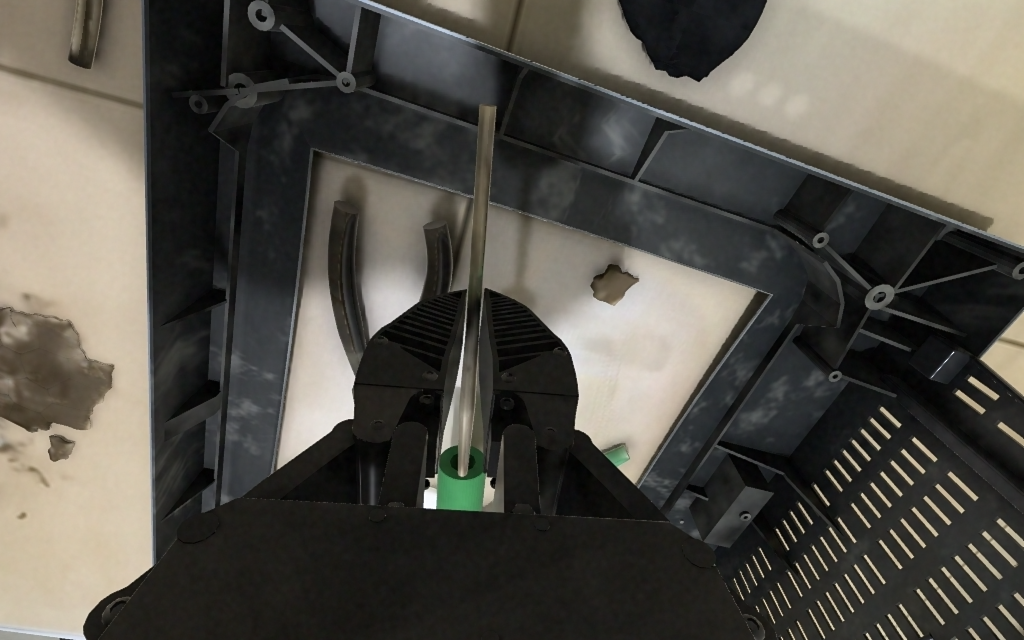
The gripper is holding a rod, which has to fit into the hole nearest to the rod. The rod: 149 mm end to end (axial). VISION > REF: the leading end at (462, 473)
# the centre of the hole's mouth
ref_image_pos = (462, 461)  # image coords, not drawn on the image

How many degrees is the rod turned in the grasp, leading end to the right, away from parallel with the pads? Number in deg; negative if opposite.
-0.3
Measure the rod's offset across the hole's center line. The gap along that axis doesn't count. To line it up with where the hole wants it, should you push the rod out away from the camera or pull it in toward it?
Push out
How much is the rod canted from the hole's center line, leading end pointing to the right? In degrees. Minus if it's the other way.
0.4
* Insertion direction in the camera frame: [-0.10, 0.87, 0.48]
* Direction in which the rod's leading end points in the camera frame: [-0.10, 0.87, 0.48]
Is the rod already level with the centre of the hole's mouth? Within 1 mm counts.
Yes
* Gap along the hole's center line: 0.5 mm
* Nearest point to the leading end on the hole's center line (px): (462, 460)
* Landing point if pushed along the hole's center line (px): (462, 474)
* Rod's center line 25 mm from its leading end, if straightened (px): (465, 429)
